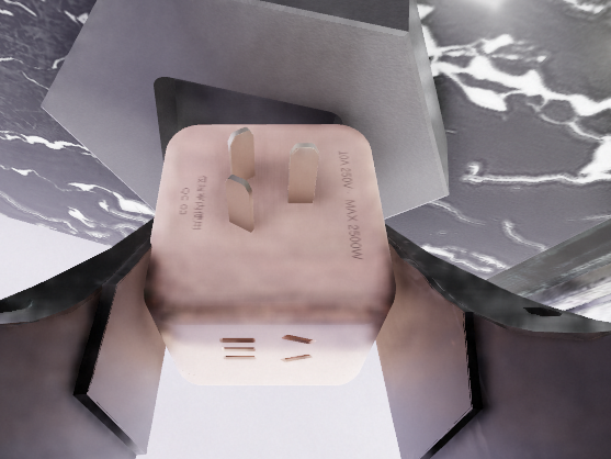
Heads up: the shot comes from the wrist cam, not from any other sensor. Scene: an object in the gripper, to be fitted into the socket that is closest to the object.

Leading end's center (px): [268, 177]
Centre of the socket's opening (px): [242, 151]
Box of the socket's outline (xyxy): [152, 73, 346, 210]
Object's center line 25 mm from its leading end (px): [268, 245]
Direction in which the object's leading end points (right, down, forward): [0.00, -0.76, 0.64]
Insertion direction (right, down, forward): [0.19, -0.80, 0.58]
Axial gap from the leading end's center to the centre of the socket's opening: 8.6 mm
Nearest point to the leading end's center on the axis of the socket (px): [236, 171]
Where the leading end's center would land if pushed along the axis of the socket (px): [273, 157]

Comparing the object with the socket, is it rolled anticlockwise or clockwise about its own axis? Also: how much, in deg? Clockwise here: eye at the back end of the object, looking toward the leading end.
7 degrees anticlockwise

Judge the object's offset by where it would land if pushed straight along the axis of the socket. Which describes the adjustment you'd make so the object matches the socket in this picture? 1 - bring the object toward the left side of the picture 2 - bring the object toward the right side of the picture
1

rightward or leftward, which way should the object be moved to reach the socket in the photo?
leftward

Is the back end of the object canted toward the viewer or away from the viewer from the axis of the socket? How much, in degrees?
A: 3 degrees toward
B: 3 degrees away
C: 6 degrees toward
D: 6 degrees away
C

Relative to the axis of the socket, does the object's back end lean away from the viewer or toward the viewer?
Toward
